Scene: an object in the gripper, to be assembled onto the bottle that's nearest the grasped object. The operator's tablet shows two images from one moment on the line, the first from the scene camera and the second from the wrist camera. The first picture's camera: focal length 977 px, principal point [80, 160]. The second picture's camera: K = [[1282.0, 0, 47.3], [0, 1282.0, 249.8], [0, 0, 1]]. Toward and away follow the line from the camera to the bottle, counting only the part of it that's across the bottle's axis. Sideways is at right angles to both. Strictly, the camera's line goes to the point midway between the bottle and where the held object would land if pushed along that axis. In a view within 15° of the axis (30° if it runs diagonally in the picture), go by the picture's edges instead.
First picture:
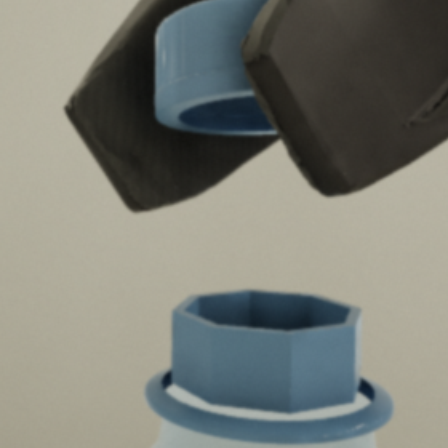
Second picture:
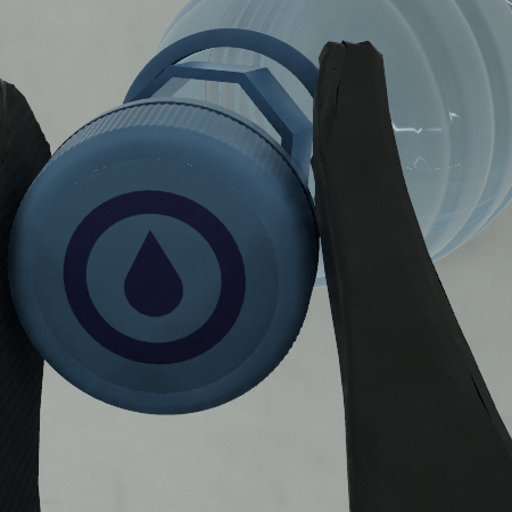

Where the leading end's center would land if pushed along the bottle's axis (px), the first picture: [265, 296]
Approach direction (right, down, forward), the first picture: [0.00, 1.00, 0.08]
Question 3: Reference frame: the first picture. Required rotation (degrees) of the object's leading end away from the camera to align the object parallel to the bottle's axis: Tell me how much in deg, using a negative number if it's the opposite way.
14
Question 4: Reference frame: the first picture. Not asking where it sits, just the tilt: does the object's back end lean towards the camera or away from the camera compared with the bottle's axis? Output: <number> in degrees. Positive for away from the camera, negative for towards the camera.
14
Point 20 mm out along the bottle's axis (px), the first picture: [269, 160]
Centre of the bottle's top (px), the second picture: [198, 161]
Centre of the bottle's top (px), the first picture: [267, 309]
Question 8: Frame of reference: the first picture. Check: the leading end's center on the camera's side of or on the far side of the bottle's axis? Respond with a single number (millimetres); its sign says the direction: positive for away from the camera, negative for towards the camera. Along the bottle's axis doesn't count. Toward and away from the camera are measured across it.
7.8
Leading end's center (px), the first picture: [267, 114]
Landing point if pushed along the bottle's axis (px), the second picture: [244, 201]
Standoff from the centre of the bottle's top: 25.8 mm
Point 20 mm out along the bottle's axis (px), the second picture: [138, 184]
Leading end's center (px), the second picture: [171, 239]
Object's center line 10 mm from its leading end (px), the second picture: [158, 268]
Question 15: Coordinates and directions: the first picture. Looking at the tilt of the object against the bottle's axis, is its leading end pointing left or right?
Right
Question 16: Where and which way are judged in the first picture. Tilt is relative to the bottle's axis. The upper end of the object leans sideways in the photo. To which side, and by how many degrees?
Left, 3°
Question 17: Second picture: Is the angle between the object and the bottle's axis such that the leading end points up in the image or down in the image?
Up
